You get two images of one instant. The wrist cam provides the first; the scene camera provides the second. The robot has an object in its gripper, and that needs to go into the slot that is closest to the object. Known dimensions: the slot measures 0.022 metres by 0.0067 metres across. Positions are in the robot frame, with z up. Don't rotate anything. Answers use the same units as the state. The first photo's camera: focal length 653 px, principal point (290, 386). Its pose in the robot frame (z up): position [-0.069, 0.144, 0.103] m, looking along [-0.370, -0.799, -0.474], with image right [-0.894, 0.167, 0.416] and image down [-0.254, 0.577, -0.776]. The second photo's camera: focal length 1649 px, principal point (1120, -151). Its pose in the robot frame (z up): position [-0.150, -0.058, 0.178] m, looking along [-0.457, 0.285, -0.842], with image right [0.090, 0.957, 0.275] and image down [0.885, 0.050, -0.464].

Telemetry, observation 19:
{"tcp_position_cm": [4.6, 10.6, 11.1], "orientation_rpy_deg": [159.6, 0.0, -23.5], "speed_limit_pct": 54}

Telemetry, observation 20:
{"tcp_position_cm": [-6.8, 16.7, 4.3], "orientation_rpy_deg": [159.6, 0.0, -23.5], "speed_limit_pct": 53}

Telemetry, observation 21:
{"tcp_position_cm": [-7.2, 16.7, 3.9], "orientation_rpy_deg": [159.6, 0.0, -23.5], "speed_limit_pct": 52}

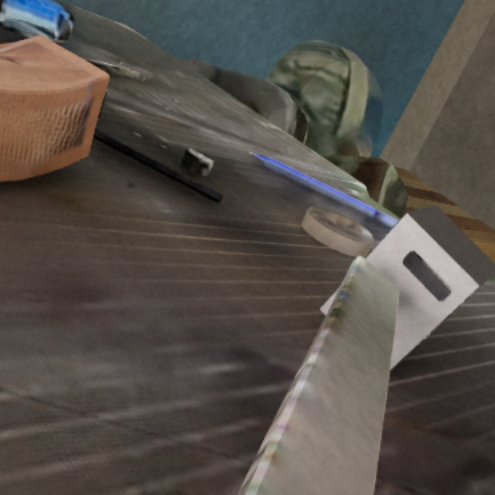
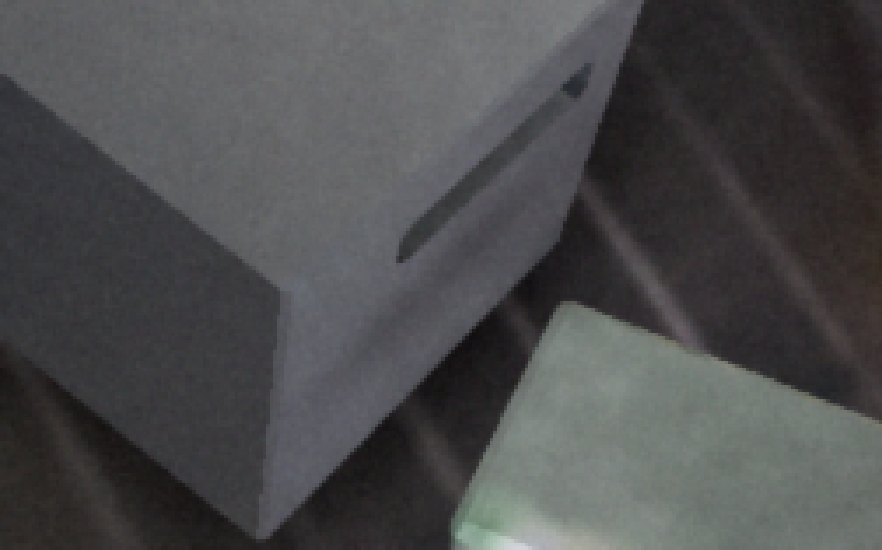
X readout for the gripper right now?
-7.2
